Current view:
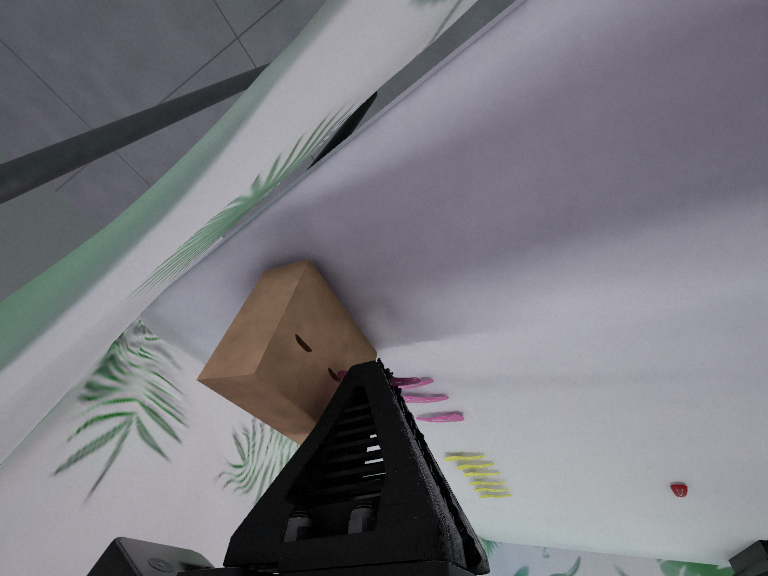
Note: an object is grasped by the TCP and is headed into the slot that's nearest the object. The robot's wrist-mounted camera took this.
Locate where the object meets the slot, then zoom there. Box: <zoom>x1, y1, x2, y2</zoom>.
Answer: <zoom>300, 280, 450, 430</zoom>
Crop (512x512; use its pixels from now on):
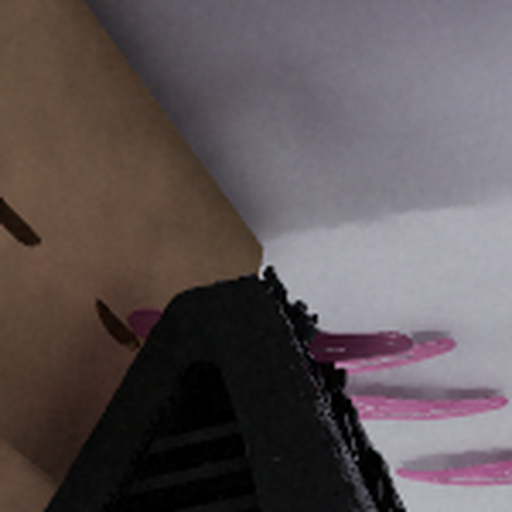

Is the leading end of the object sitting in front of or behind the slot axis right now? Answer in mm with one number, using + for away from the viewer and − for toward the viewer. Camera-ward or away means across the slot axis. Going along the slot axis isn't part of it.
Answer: -2

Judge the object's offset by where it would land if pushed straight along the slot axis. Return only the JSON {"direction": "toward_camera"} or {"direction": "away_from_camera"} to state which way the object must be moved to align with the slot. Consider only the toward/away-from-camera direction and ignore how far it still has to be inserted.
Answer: {"direction": "away_from_camera"}

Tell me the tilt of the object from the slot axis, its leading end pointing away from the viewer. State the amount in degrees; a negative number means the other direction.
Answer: 5

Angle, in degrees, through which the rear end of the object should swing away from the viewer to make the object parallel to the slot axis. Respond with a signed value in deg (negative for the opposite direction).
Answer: 5

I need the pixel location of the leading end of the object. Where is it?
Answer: (132, 330)

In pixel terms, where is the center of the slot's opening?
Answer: (117, 329)

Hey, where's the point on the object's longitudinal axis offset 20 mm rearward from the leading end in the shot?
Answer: (246, 339)

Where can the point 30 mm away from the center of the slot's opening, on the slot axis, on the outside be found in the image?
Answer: (294, 313)

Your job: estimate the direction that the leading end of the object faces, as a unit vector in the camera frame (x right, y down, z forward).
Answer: [-0.88, 0.08, 0.47]

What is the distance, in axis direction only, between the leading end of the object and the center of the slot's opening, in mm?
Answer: 4

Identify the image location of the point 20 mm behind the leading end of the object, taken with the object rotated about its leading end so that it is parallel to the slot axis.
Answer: (251, 320)

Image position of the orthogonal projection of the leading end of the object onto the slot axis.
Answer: (139, 327)

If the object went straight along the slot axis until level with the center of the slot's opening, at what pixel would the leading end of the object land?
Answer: (110, 332)
